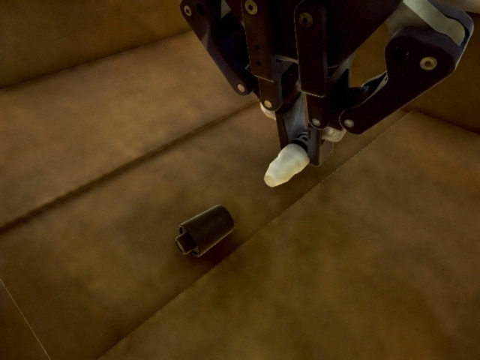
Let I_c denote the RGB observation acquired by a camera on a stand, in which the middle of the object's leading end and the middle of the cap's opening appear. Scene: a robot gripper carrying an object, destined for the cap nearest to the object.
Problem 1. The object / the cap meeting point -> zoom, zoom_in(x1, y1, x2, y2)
zoom_in(140, 100, 320, 280)
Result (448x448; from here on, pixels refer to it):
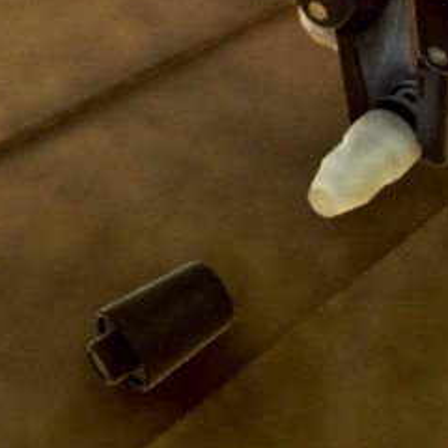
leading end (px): (322, 202)
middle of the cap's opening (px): (211, 293)
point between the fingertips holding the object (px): (413, 125)
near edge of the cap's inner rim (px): (223, 286)
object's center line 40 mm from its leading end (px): (411, 117)
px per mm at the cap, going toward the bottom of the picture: 4.8
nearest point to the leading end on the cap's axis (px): (330, 216)
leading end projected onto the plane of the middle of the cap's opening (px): (202, 278)
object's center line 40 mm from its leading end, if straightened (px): (435, 131)

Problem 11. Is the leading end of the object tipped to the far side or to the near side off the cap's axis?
near side

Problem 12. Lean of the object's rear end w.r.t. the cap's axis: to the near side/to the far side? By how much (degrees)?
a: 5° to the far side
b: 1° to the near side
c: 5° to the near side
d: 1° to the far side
a

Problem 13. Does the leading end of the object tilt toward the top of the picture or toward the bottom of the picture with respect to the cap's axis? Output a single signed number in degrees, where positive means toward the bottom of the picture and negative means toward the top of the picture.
9

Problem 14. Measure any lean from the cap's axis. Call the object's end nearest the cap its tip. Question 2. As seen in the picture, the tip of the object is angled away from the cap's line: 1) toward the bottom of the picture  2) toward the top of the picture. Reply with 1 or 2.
1
